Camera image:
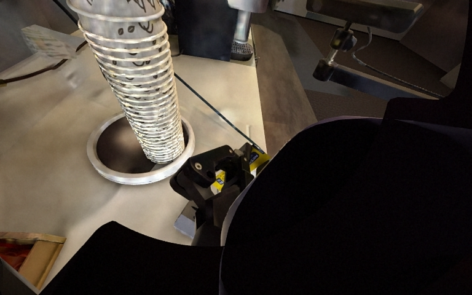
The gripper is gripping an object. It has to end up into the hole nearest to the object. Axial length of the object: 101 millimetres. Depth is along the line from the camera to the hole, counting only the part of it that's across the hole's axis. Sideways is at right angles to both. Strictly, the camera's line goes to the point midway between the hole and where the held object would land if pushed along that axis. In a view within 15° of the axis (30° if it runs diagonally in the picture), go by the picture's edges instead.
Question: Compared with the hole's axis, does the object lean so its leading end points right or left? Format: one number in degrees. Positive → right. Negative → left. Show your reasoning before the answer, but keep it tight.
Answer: Leading end at (216, 187)
50 mm back along its center line: (237, 171)
If it were straight, that would be at (233, 166)
The difference has a component of 5.8 px right
At about 0.71 px/mm, that's 5.8 / 0.71 = 8.2 mm
Its tail end leans asin(8.2 / 50) = 9° that way, so its leading end points left
Answer: -9
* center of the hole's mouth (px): (198, 210)
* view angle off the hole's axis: 39 degrees
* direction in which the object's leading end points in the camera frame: [-0.65, 0.59, 0.48]
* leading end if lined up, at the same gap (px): (217, 187)
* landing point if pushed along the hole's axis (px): (197, 210)
